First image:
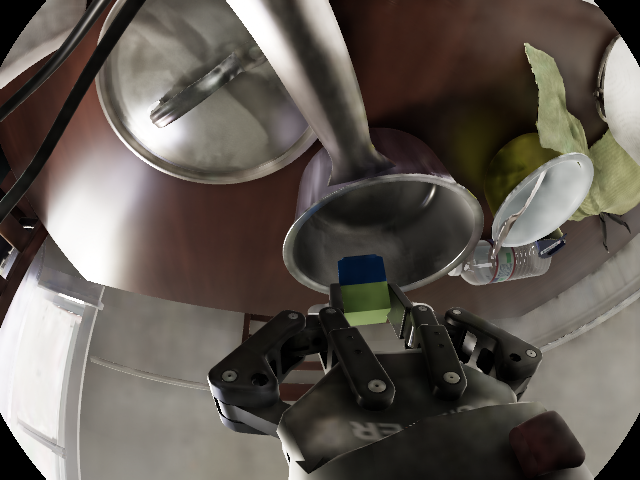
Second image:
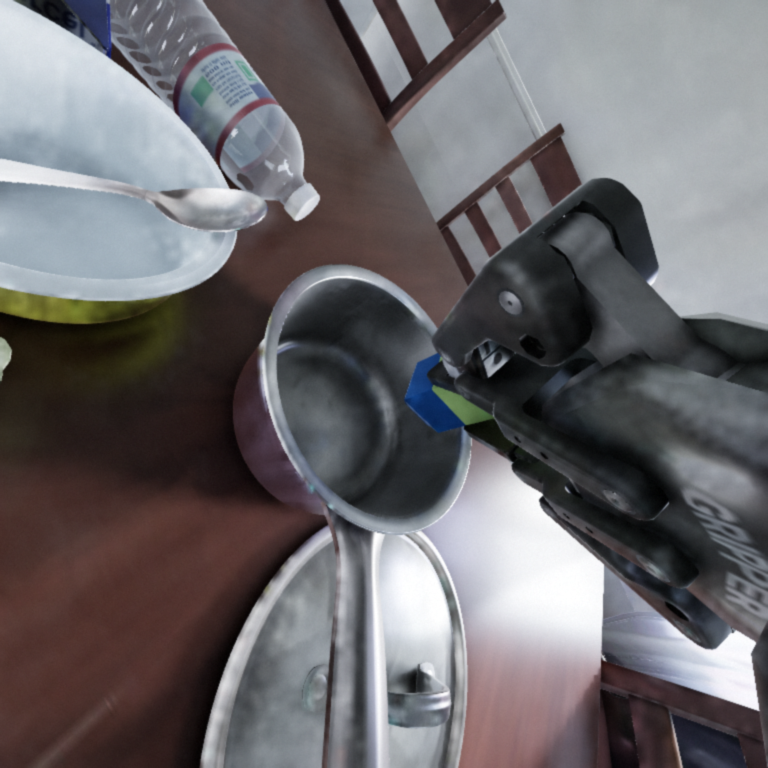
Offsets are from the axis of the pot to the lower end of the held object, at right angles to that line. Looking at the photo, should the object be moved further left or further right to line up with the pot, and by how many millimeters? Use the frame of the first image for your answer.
Further right, 22.1 mm

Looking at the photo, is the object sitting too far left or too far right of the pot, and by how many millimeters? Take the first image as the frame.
Too far left, 22.1 mm

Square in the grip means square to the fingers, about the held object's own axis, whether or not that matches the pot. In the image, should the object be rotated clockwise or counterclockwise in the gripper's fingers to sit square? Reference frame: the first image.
clockwise

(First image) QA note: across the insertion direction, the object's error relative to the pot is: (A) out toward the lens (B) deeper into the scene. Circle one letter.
B

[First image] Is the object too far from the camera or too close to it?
Too far from the camera, by 3.8 mm.
